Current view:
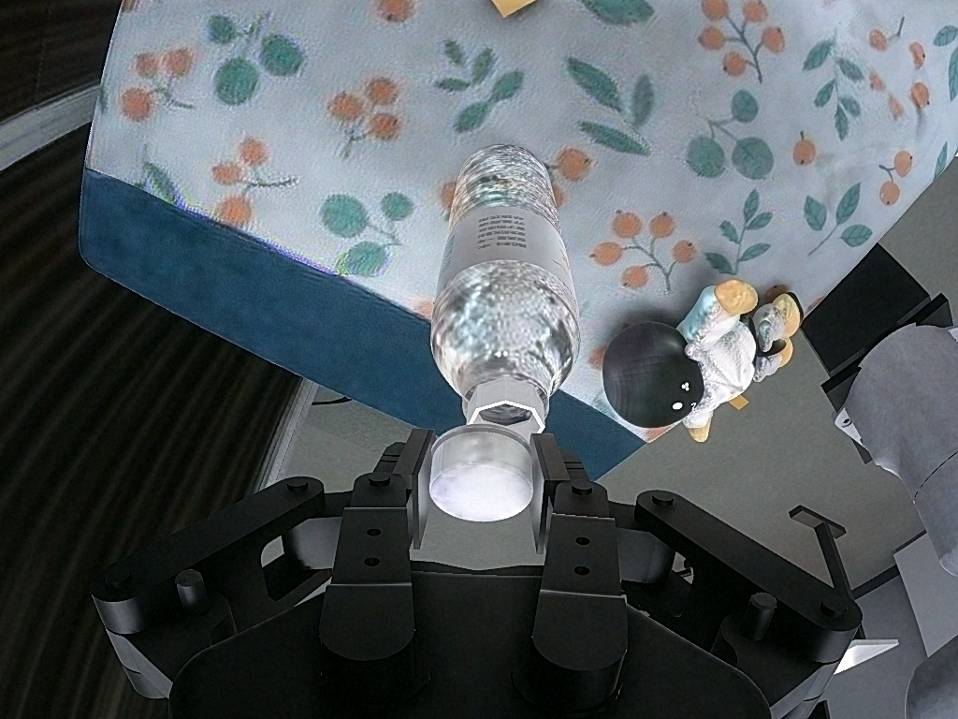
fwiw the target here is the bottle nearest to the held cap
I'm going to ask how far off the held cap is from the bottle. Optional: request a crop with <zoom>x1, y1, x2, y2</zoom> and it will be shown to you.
<zoom>390, 340, 620, 570</zoom>
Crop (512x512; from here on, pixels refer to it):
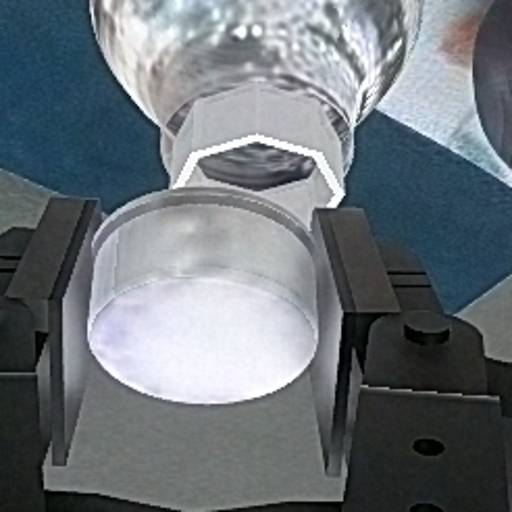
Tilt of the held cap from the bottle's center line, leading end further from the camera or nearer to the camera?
Further
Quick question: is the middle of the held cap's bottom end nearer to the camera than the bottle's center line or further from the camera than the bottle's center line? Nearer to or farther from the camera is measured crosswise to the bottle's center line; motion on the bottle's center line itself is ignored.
Nearer
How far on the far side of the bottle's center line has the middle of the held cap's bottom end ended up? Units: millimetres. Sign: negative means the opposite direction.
-3.1
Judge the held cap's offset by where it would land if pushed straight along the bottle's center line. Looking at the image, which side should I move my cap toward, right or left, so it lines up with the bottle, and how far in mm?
Right, 7.2 mm
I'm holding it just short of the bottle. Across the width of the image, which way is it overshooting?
To the left.
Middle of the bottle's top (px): x=256, y=195
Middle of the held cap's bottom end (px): x=204, y=263
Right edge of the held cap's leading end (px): x=320, y=264
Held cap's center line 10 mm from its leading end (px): x=202, y=322
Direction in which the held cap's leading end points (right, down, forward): [0.03, -0.64, 0.77]
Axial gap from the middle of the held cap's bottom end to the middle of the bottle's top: 15.2 mm
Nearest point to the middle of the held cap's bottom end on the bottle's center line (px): x=256, y=277
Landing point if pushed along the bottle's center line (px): x=208, y=180
